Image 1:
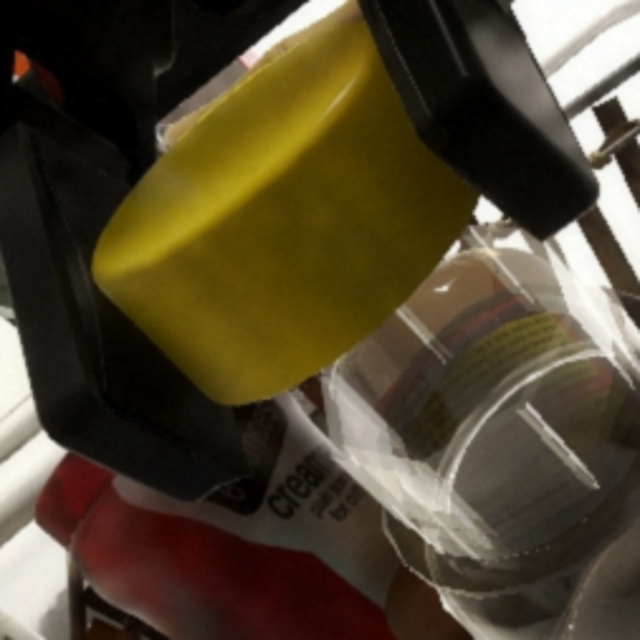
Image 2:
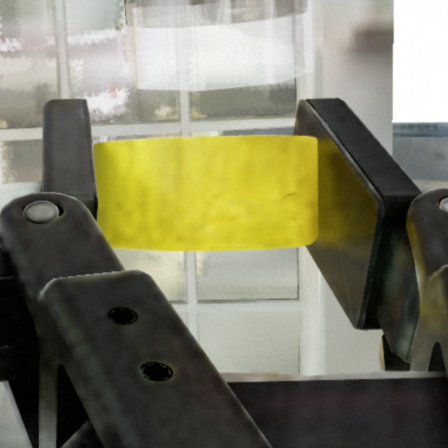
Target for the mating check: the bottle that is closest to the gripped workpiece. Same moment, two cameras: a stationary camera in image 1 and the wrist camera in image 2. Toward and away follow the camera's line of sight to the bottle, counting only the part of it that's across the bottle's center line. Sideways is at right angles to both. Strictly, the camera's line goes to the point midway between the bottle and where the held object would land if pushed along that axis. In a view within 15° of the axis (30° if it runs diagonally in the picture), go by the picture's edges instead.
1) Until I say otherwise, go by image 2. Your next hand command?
Tilt the gripped workpiece's tail end 14° away from the camera, pivoting on its leading end. Shift the gripped workpiece 2.8 mm right and 6.8 mm away from the camera. Then slide it straight on.
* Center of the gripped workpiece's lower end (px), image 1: [345, 265]
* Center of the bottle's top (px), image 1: [444, 340]
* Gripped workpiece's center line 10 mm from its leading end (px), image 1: [274, 189]
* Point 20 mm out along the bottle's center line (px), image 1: [316, 205]
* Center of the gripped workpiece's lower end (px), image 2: [202, 140]
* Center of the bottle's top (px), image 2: [218, 77]
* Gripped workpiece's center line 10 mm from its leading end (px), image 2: [204, 204]
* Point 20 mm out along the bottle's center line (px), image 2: [222, 198]
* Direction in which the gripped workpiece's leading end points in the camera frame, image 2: [-0.02, -1.00, -0.01]
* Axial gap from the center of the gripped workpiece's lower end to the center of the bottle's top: 8.9 mm
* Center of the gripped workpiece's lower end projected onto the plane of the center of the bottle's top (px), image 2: [200, 84]
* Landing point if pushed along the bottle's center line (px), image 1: [399, 321]
